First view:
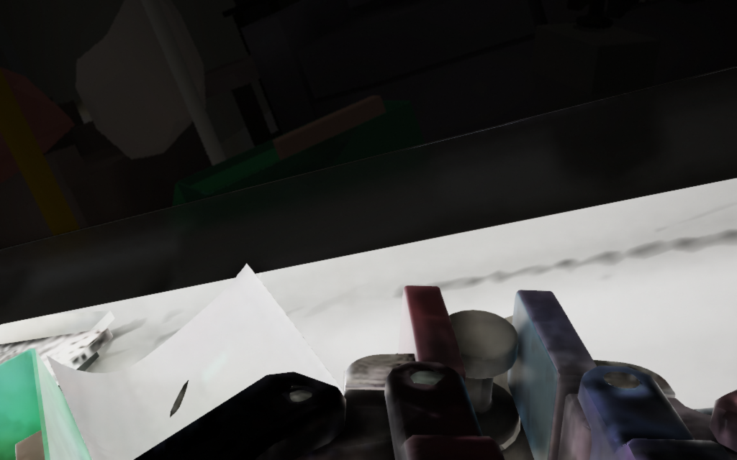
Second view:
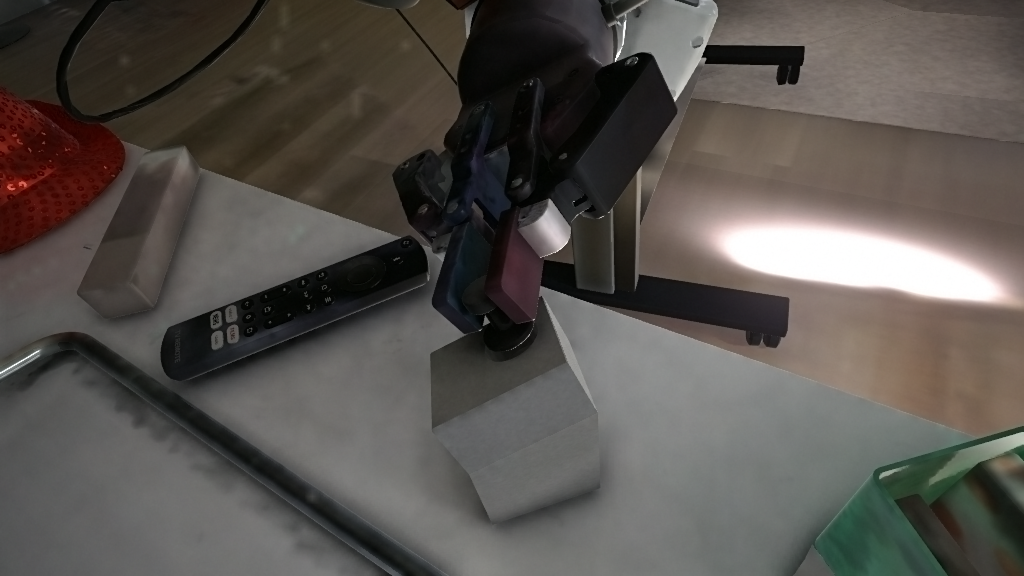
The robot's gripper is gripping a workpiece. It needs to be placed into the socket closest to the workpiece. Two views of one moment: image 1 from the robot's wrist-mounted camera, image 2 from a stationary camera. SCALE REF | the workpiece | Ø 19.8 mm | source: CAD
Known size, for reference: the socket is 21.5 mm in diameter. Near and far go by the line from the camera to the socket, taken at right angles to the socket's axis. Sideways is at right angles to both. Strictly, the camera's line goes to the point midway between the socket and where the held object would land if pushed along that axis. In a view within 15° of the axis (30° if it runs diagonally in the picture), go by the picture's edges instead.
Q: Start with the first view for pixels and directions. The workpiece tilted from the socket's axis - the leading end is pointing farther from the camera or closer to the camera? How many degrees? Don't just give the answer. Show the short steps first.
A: Leading end at [469, 418]
20 mm back along its center line: [476, 340]
If it were straight, that would be at [476, 341]
The difference has a component of 0.8 px farther from the camera
At about 3.19 px/mm, that's 0.8 / 3.19 = 0.3 mm
Its back end leans asin(0.3 / 20) = 1° that way, so its leading end points closer to the camera
So: closer, 1 degree
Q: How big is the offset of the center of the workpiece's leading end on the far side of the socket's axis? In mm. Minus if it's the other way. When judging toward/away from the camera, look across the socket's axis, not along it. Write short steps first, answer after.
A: The first view: leading end at [469, 418], socket at [468, 418]
The second view: leading end at [510, 332], socket at [511, 339]
Let g be the gap along the axis, d the offset away from the first view's camera, and s the offset to the right in the first view
s ≈ 0.2 mm
In the first view it looks 0.0 mm out along the axis: 0.73 g + 0.68 d = 0.0
In the second view it looks 2.1 mm out along the axis: 0.82 g - 0.38 d + 0.42 s = 2.1
Solving: g = 1.6 mm, d = -1.8 mm
So: -1.8
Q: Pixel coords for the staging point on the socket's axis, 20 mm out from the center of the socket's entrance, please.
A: [475, 342]
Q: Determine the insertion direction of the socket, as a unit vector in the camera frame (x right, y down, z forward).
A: [-0.01, 0.86, 0.51]
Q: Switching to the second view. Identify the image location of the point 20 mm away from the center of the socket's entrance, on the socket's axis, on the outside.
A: [484, 299]
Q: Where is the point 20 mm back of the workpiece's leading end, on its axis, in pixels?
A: [483, 292]
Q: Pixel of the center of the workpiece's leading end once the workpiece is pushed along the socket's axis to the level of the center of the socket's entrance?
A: [512, 335]
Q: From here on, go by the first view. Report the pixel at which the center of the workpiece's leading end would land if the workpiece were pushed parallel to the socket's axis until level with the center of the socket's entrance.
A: [468, 424]
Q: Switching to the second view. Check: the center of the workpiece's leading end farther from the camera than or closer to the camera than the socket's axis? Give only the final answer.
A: farther
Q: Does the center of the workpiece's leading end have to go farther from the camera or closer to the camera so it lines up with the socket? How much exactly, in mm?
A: closer, 1.3 mm
